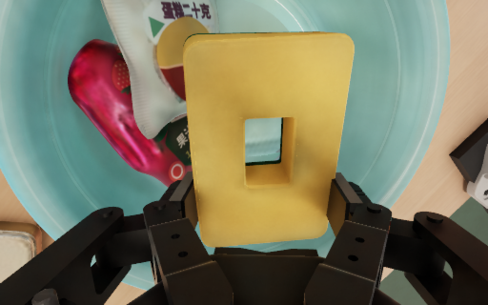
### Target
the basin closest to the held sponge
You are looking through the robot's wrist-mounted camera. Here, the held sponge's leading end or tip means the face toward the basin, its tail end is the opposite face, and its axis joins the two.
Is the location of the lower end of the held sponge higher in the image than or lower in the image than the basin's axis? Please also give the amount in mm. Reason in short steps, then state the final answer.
Leading end at (258, 136), basin at (250, 120)
Gap along the axis ≈ 15.3 mm
Pushed straight in, it lands at (251, 127)
Its miss has a component of 6.8 px down in the image
Scale that way ≈ 1.72 px/mm
Offset = 6.8 / 1.72 = 4.0 mm
Final answer: lower, 4.0 mm
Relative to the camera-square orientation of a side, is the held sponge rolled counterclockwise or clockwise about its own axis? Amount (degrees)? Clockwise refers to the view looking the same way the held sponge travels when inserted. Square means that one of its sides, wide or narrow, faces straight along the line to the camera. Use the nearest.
clockwise, 20°
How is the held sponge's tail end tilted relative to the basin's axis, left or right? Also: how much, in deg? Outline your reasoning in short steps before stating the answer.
Leading end at (258, 136)
20 mm back along its center line: (265, 155)
If it were straight, that would be at (271, 150)
The difference has a component of 5.1 px left
At about 2.11 px/mm, that's 5.1 / 2.11 = 2.4 mm
Its tail end leans asin(2.4 / 20) = 7° that way, so its leading end points right
Final answer: left, 7°
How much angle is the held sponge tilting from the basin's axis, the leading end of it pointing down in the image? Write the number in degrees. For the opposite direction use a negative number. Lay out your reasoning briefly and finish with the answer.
Leading end at (258, 136)
20 mm back along its center line: (265, 155)
If it were straight, that would be at (271, 150)
The difference has a component of 4.4 px down in the image
At about 2.04 px/mm, that's 4.4 / 2.04 = 2.2 mm
Its tail end leans asin(2.2 / 20) = 6° that way, so its leading end points up in the image
Final answer: -6
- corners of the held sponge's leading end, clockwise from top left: (181, 33), (334, 29), (312, 207), (201, 217)
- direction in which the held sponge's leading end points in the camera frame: [-0.12, -0.47, 0.87]
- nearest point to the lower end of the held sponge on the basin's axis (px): (258, 129)
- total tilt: 9°
